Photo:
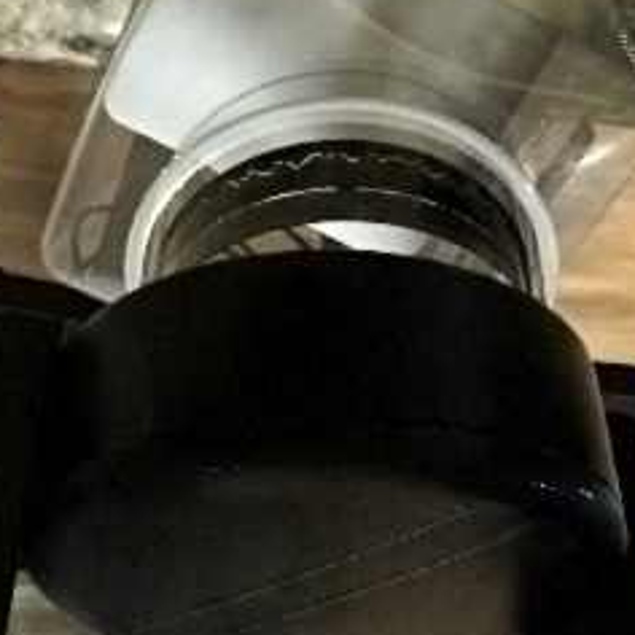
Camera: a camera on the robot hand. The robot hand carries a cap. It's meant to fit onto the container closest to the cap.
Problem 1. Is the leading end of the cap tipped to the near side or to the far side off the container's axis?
near side
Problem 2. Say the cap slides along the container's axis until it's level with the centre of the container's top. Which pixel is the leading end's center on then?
(324, 332)
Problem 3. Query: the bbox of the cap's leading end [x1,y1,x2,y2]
[50, 246, 594, 532]
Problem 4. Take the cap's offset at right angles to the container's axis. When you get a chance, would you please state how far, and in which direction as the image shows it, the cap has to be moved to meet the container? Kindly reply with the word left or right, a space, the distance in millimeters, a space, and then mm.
right 2 mm
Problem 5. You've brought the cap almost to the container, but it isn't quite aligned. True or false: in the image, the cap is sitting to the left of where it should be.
True
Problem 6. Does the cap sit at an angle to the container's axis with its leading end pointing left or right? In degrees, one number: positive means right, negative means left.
-1
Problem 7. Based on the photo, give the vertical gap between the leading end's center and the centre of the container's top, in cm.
1.3 cm
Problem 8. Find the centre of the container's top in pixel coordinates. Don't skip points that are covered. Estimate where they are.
(343, 379)
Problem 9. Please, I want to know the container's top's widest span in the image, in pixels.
420 px
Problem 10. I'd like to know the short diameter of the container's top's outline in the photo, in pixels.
292 px
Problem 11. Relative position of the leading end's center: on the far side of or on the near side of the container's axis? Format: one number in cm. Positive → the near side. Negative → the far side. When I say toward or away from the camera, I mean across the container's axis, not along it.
0.8
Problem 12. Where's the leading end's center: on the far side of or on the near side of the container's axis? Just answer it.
near side
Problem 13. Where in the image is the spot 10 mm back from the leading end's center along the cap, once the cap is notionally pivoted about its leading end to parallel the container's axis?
(322, 498)
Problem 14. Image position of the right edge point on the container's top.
(552, 373)
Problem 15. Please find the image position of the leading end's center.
(323, 421)
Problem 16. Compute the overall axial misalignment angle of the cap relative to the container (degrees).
11°
